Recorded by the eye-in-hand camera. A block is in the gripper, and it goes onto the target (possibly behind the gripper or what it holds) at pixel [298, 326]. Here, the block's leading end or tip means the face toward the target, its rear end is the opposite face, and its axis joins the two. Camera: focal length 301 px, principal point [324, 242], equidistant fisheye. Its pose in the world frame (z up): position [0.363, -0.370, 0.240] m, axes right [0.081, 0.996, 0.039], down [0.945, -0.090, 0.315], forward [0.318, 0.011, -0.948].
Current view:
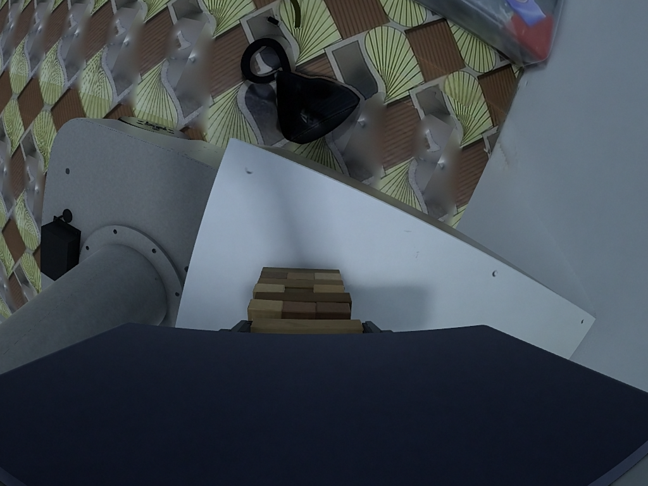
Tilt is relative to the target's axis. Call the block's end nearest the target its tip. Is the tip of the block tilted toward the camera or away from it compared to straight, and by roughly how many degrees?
Away from the camera, 7°
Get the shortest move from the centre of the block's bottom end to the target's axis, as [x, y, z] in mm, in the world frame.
[-1.3, -5.0, 0.0]
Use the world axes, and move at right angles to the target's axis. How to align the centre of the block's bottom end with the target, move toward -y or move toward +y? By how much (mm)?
-y, 5.0 mm
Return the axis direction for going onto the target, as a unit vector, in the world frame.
[0.00, 0.00, -1.00]
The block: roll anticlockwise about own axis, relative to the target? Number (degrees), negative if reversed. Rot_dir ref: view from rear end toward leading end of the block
1
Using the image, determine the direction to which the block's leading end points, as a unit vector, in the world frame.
[0.12, -0.02, -0.99]
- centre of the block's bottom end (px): [306, 334]
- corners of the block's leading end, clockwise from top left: [252, 317], [360, 318], [357, 349], [254, 347]
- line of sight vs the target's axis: 34 deg
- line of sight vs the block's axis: 29 deg
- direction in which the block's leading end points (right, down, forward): [-0.05, -0.20, 0.98]
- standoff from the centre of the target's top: 7.7 mm
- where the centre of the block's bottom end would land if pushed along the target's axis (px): [306, 327]
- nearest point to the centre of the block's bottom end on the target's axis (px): [297, 333]
